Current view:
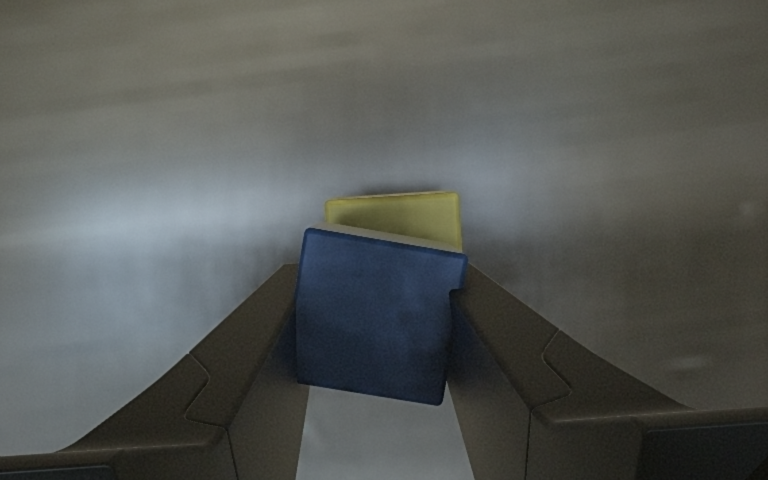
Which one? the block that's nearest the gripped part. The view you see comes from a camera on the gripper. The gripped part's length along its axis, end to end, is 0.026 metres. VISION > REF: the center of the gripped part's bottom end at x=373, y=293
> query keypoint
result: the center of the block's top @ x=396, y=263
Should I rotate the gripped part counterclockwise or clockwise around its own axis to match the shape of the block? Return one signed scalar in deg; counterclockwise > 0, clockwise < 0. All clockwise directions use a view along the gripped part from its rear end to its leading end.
13.5
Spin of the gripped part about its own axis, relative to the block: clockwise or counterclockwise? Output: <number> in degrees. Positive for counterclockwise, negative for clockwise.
-13.5
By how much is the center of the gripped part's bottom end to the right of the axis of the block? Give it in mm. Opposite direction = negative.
-5
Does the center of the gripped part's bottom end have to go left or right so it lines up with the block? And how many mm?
5 mm right
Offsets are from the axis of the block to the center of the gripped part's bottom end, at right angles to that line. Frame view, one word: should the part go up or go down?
up
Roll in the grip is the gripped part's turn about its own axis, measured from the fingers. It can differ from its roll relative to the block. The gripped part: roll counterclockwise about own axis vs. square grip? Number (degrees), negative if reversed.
-13.3
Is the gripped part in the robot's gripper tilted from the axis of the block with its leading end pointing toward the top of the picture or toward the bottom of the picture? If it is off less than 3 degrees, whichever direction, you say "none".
none
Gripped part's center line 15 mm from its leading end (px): x=373, y=306
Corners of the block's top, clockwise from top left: x=323, y=199, x=460, y=190, x=467, y=325, x=332, y=334
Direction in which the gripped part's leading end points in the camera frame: [-0.02, -0.07, 1.00]
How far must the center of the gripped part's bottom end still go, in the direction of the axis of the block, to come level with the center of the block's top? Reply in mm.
Unclear when looking along the axis: probably 4 to 18 mm. A side view would settle it.
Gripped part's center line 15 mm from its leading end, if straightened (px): x=373, y=308
